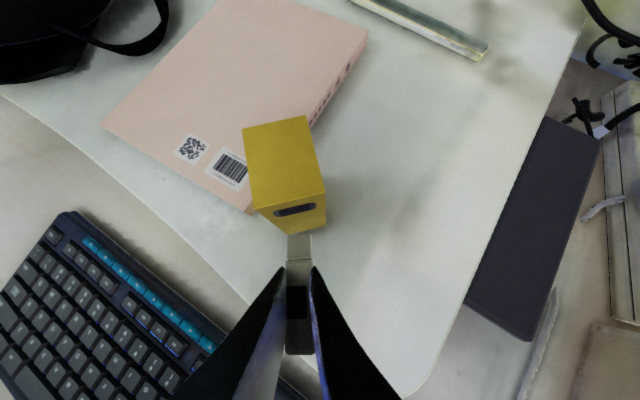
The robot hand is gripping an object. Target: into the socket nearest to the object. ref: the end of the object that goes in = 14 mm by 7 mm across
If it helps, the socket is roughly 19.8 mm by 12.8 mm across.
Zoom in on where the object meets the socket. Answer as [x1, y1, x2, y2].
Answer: [230, 180, 440, 390]
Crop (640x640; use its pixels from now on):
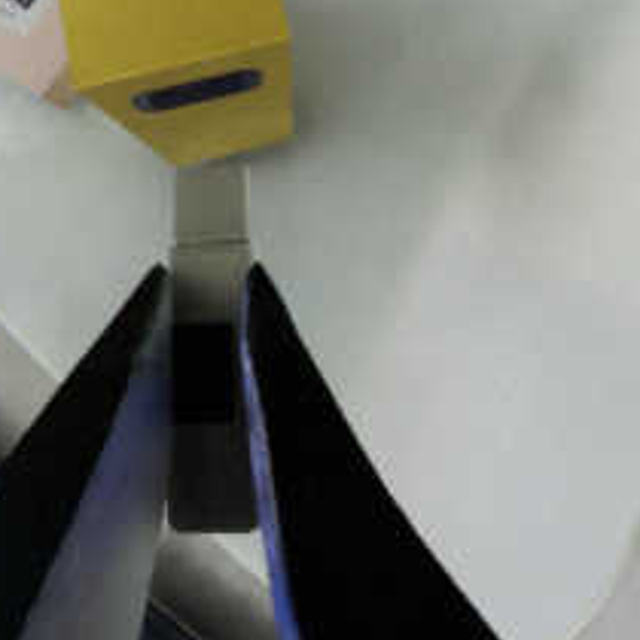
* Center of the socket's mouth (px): [199, 91]
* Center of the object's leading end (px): [212, 168]
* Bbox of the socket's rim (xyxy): [132, 67, 258, 113]
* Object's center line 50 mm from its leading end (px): [216, 513]
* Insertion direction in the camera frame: [-0.23, -0.93, 0.29]
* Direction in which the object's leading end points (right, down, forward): [-0.04, -0.94, 0.33]
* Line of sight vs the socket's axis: 74.6 degrees
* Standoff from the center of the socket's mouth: 12.1 mm
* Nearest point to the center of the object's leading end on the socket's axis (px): [214, 162]
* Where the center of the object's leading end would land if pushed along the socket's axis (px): [198, 100]
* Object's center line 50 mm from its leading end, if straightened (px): [281, 498]

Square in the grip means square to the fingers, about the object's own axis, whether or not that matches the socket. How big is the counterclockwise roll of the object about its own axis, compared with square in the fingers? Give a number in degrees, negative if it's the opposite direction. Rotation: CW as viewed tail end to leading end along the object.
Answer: +8.4

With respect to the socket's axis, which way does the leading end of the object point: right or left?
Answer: Right

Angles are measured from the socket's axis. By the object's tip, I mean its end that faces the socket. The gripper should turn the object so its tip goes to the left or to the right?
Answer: So the tip goes to the left.

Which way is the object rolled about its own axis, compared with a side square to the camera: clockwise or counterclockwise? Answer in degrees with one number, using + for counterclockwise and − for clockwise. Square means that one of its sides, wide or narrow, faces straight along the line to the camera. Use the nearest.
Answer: +14.1
